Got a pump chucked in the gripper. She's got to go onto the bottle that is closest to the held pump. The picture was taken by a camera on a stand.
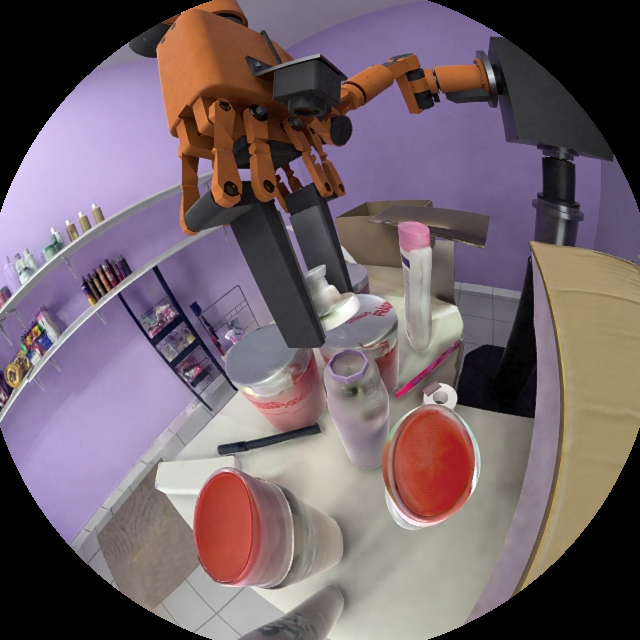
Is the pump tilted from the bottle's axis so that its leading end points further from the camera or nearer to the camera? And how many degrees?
nearer, 19°
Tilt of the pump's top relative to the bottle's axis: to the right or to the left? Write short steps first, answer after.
Leading end at (335, 318)
20 mm back along its center line: (316, 286)
If it were straight, that would be at (326, 286)
The difference has a component of 9.9 px to the left
At about 2.0 px/mm, that's 9.9 / 2.0 = 5.0 mm
Its top leans asin(5.0 / 20) = 14° that way, so its leading end points to the right
Answer: left
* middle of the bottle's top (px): (347, 362)
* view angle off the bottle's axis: 43°
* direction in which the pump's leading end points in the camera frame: [0.50, 0.83, 0.25]
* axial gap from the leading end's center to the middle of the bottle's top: 35.5 mm
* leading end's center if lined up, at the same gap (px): (335, 318)
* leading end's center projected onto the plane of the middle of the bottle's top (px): (347, 362)
